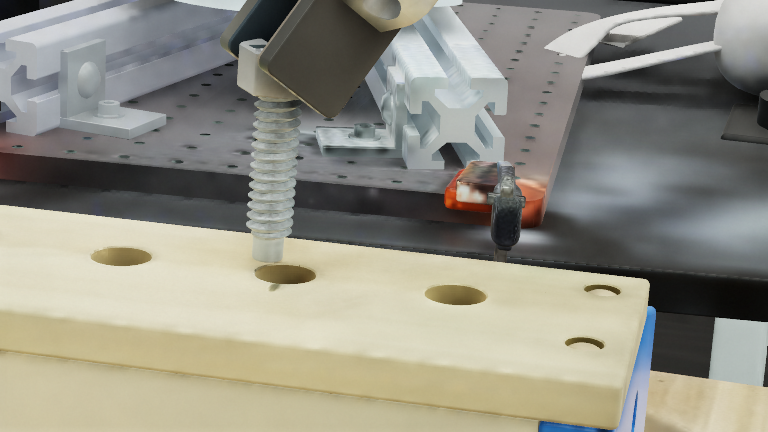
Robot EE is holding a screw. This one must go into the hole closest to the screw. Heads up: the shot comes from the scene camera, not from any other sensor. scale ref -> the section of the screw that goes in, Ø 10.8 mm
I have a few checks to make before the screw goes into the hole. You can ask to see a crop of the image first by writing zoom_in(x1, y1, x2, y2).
zoom_in(160, 90, 420, 350)
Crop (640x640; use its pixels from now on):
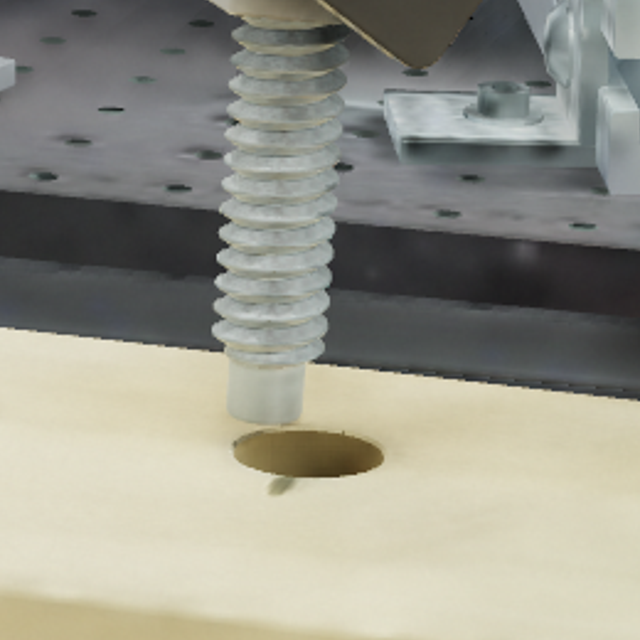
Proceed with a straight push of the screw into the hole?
Not yet. Shift the screw 4.5 mm right and 3.2 mm to the near side. Then guide it straight in.
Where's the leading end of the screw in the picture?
(263, 415)
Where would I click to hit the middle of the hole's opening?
(309, 452)
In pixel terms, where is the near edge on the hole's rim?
(308, 478)
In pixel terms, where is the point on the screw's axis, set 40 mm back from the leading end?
(293, 10)
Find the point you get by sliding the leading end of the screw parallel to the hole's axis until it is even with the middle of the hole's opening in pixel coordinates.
(262, 439)
